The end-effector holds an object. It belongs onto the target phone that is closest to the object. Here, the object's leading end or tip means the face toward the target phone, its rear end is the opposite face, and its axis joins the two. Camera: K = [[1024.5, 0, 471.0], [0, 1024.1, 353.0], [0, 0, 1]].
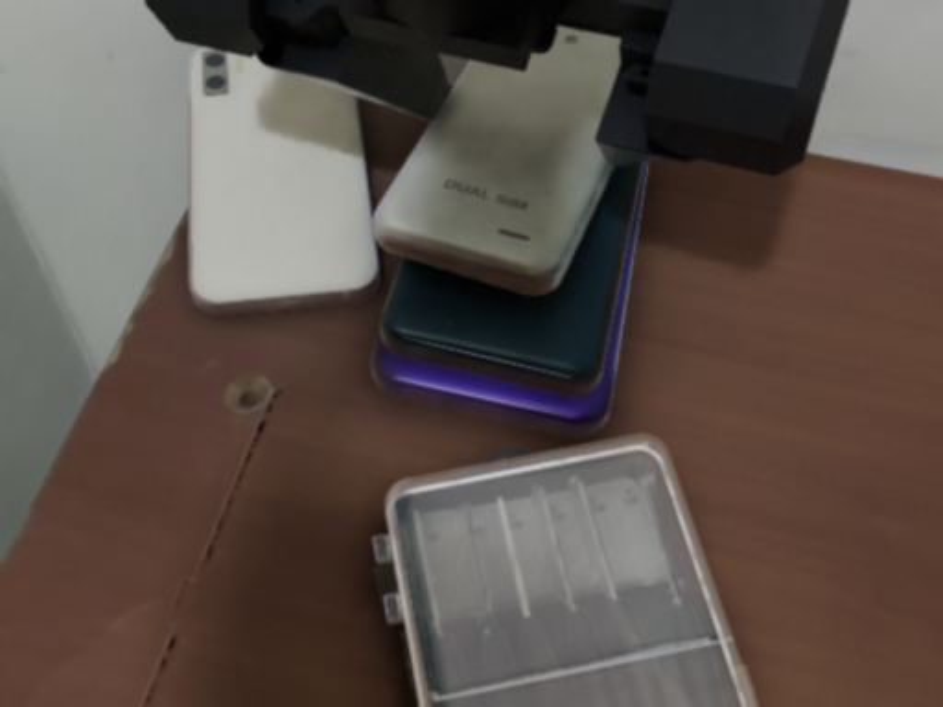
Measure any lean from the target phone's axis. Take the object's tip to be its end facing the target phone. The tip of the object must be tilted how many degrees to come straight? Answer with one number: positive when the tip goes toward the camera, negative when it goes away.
-3°

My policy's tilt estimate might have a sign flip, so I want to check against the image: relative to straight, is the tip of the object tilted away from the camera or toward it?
The tip is tilted toward the camera.

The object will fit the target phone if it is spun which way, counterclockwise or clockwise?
counterclockwise

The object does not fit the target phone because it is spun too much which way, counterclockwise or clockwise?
clockwise

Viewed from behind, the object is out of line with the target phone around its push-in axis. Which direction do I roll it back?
Counterclockwise

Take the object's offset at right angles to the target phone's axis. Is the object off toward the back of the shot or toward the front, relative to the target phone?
Toward the back

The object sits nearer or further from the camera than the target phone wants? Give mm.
Further, 18 mm.

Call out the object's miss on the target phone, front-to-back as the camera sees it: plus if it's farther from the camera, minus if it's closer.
+18 mm

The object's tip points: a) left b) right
b

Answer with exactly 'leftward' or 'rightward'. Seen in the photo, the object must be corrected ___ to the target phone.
rightward

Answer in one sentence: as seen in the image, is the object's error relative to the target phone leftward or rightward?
Its error is leftward.
